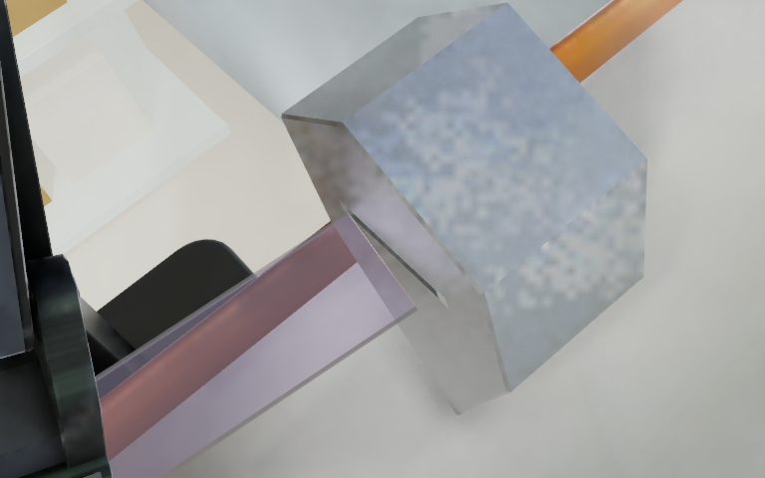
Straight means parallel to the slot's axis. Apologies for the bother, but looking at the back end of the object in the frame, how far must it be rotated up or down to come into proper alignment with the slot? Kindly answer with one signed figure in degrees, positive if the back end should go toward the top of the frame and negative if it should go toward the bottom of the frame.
-5°
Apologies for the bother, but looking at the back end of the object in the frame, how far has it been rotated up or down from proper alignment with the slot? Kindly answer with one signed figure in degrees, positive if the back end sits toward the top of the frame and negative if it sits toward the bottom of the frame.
+5°
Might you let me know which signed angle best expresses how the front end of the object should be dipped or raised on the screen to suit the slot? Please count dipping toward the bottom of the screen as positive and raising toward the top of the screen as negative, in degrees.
-5°
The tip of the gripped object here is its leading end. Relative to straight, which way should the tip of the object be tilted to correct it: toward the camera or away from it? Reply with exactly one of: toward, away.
away
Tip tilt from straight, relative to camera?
8° toward the camera.
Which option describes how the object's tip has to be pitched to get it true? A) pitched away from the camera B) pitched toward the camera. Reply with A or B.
A
